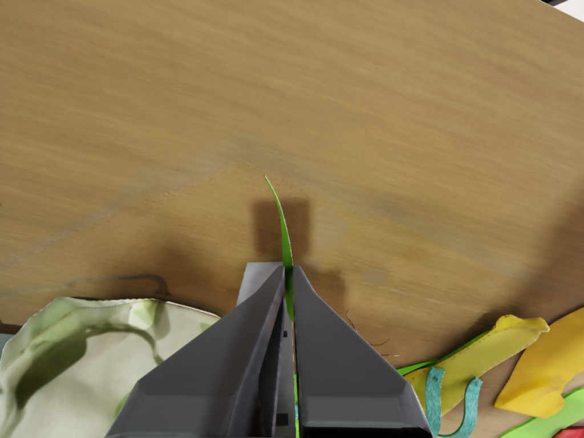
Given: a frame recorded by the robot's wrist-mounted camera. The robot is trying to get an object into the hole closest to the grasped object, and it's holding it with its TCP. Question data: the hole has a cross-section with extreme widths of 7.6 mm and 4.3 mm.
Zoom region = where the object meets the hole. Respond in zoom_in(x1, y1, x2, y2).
zoom_in(240, 260, 340, 360)
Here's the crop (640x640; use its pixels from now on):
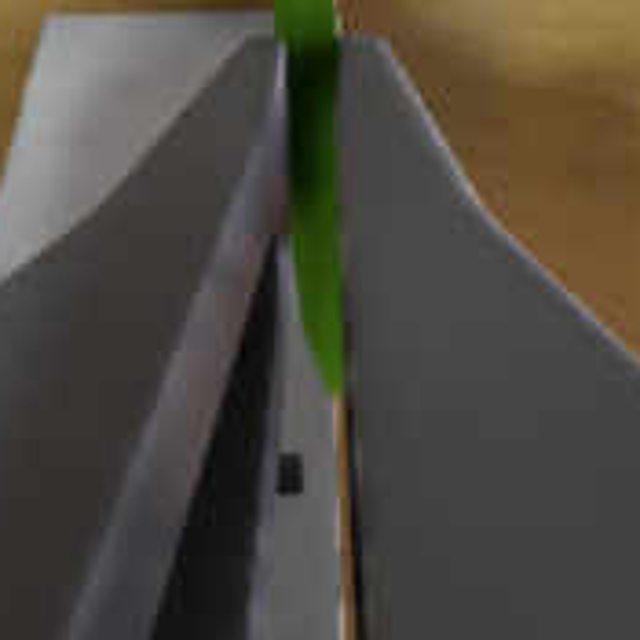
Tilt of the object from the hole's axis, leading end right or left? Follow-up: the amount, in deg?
Right, 5°
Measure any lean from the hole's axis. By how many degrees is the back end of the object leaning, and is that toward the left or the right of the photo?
5°, toward the left.
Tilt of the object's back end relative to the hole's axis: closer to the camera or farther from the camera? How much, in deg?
Closer, 1°
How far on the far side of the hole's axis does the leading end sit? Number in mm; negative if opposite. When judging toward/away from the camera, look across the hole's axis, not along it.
-1.2
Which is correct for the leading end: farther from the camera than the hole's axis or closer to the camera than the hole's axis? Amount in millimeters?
Closer, 1.2 mm
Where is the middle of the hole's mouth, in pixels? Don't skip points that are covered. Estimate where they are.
(260, 475)
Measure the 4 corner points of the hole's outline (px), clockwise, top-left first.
(219, 455), (301, 453), (302, 494), (216, 496)
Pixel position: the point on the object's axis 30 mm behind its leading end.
(307, 104)
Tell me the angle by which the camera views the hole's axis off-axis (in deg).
39°
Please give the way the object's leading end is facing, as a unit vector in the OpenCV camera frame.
[0.09, 0.91, 0.41]
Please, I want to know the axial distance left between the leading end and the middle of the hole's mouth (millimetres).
12.4 mm
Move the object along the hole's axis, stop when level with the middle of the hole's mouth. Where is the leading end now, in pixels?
(339, 484)
